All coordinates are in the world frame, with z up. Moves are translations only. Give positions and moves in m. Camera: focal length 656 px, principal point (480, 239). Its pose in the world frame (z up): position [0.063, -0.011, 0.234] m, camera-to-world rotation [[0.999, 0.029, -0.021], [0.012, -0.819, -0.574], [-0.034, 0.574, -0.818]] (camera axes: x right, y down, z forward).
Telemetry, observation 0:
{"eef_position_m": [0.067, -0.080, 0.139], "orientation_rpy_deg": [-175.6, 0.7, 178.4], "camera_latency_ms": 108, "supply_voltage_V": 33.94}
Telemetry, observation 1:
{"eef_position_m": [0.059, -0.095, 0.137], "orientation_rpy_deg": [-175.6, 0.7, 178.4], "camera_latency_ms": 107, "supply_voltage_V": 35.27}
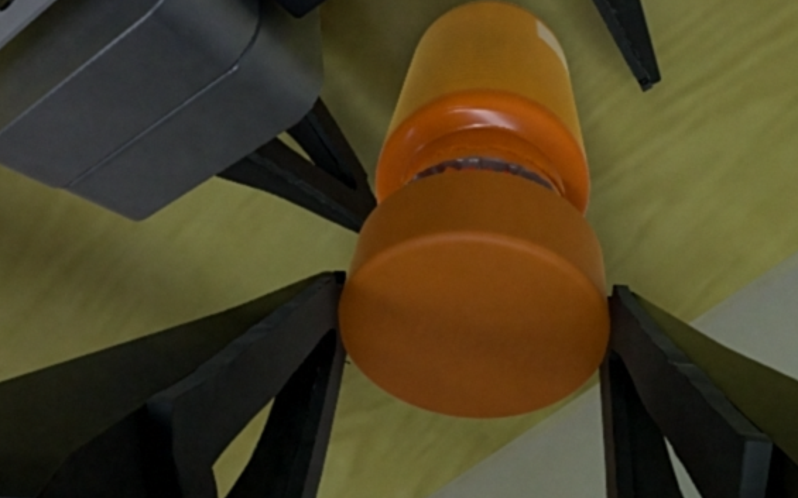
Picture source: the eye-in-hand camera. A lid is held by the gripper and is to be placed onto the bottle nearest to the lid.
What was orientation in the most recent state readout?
[-175.6, 0.7, 178.4]

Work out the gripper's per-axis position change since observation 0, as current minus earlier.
[-0.008, -0.015, -0.002]

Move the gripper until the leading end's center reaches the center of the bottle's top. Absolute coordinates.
[0.059, -0.095, 0.127]

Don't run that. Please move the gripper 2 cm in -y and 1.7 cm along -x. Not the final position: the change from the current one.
[-0.017, -0.020, 0.000]
